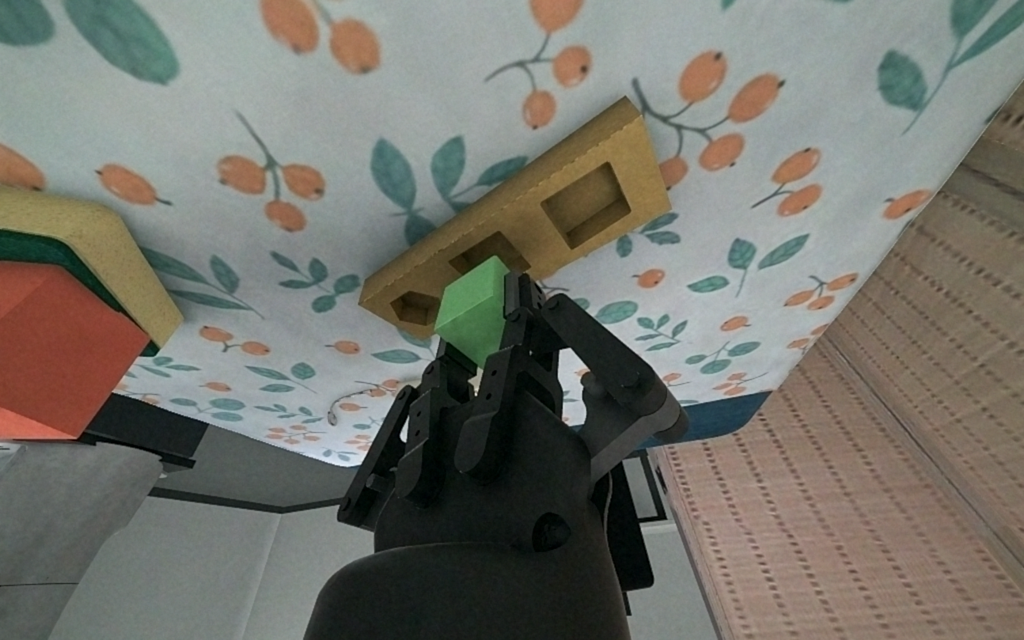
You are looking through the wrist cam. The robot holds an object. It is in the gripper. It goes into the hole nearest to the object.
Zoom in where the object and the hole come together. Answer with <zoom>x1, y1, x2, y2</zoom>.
<zoom>410, 170, 610, 370</zoom>
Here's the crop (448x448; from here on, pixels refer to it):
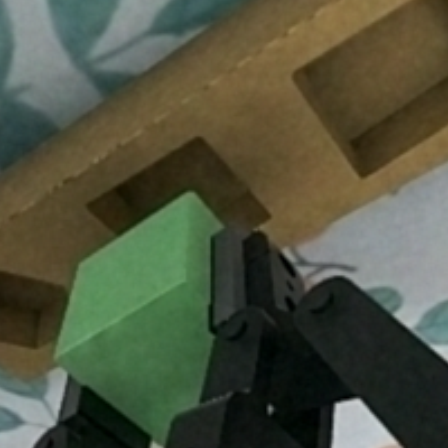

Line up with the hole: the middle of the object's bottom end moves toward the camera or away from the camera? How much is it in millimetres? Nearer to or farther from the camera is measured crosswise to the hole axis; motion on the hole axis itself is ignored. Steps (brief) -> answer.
Leading end at x=178, y=276, hole at x=183, y=215
Gap along the axis ≈ 20.7 mm
Pushed straight in, it lands at x=176, y=222
Its miss has a component of 6.4 px away from the camera
Scale that way ≈ 2.69 px/mm
Offset = 6.4 / 2.69 = 2.4 mm
=> toward, 2.4 mm

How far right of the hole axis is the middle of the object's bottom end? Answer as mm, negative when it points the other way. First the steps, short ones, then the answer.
Leading end at x=178, y=276, hole at x=183, y=215
Gap along the axis ≈ 20.7 mm
Pushed straight in, it lands at x=176, y=222
Its miss has a component of 7.5 px left
Scale that way ≈ 3.59 px/mm
Offset = 7.5 / 3.59 = 2.1 mm
=> -2.1

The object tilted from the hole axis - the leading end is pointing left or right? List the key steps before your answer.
Leading end at x=178, y=276
30 mm back along its center line: x=173, y=351
If it were straight, that would be at x=183, y=369
The difference has a component of 9.1 px left
At about 4.29 px/mm, that's 9.1 / 4.29 = 2.1 mm
Its rear end leans asin(2.1 / 30) = 4° that way, so its leading end points right
=> right

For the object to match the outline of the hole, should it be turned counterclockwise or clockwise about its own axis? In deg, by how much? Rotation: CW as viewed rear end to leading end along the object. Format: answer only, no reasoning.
clockwise, 2 deg

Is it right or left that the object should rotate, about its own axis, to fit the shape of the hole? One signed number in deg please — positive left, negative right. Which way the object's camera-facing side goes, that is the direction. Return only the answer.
-2

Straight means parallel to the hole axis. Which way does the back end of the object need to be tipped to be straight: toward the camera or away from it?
The back end needs to be tipped away from the camera.

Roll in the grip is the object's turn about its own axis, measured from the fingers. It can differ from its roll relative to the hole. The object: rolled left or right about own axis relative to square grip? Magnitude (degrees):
right, 2 deg

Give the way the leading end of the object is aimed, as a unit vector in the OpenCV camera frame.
[-0.01, -0.64, 0.77]

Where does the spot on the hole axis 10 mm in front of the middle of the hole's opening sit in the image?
x=185, y=241
